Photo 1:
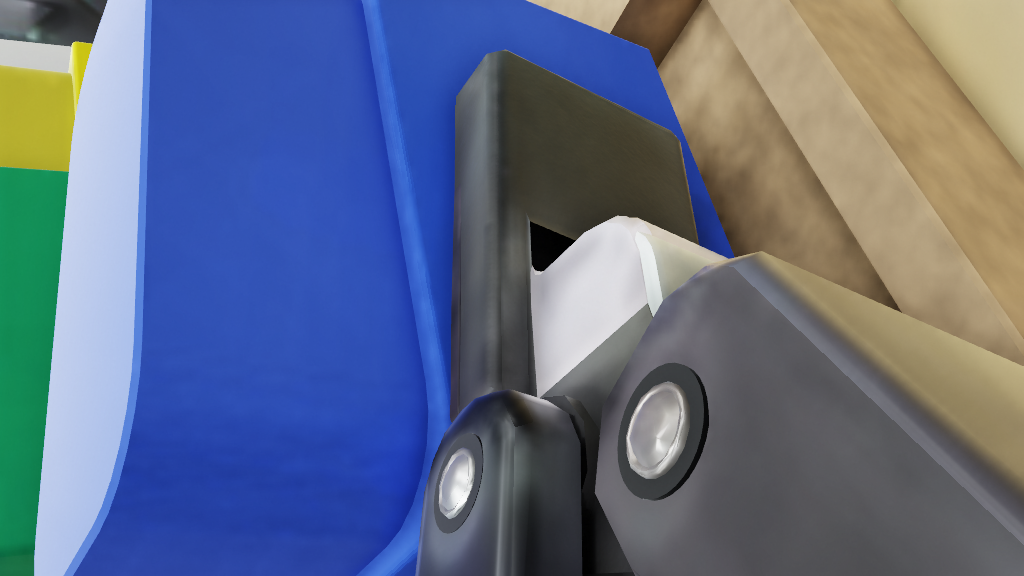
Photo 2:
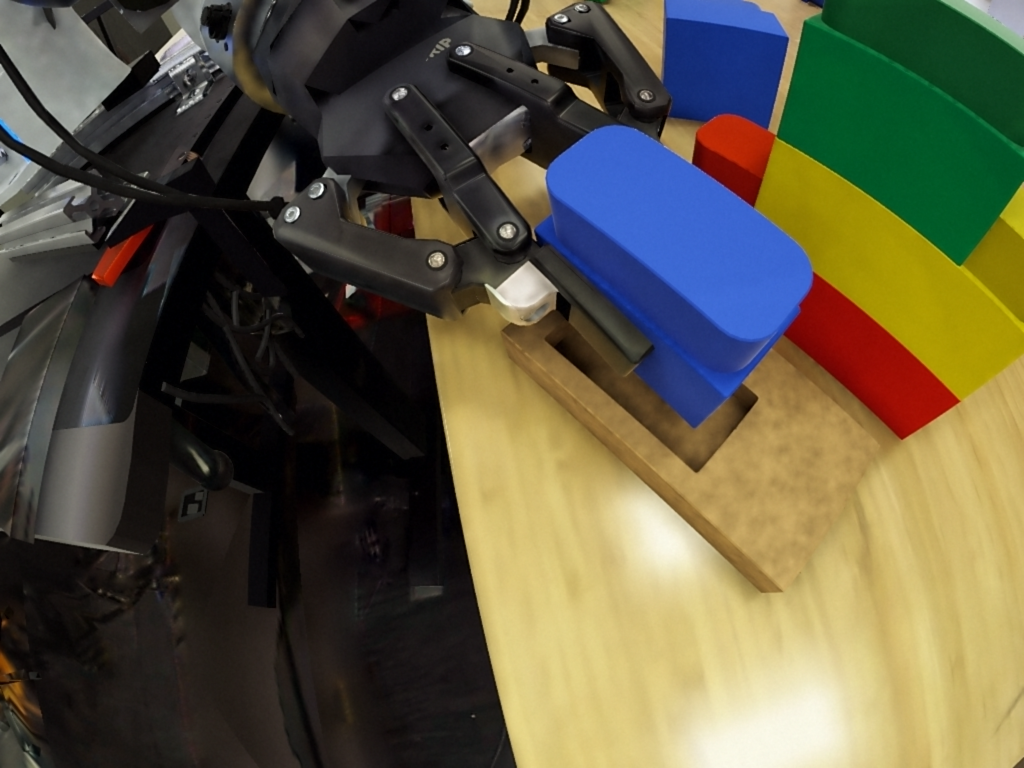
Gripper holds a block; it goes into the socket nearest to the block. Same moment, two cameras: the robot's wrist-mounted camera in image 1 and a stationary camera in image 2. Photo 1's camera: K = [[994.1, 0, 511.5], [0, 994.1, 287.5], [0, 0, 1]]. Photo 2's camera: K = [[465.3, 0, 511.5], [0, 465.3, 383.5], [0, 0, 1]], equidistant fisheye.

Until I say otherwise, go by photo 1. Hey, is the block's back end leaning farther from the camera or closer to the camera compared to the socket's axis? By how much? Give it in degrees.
3 degrees closer
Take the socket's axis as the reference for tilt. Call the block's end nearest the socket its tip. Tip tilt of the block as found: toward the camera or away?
As found, the tip is tilted 3° away from the camera.
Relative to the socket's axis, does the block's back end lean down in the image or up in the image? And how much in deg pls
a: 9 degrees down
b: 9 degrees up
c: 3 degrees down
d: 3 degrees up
b
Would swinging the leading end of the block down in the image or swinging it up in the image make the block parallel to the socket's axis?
Up
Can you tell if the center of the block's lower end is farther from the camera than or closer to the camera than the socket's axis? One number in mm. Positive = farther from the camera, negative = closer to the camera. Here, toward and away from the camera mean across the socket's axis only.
+2
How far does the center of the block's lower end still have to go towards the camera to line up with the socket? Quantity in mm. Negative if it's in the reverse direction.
+2
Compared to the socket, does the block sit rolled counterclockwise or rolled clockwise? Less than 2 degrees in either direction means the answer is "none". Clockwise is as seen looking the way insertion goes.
none
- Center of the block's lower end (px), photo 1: (640,331)
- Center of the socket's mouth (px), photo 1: (699,230)
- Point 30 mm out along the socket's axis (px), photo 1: (463,214)
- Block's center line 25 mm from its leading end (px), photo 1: (447,291)
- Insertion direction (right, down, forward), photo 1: [0.87, 0.03, 0.49]
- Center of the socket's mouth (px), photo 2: (651,367)
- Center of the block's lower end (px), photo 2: (653,324)
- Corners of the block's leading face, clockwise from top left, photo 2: (548,294), (613,236), (757,358), (694,430)
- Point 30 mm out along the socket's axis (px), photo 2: (664,315)
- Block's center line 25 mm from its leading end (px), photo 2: (662,288)
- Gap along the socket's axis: 6 mm
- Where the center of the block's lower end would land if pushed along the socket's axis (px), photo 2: (651,335)
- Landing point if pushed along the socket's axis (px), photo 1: (684,331)
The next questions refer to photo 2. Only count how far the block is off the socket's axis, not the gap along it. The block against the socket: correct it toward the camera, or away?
toward the camera
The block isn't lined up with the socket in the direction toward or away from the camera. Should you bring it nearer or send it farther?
Nearer
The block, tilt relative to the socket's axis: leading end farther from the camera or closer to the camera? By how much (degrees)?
9 degrees farther
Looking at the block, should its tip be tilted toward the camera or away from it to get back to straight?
toward
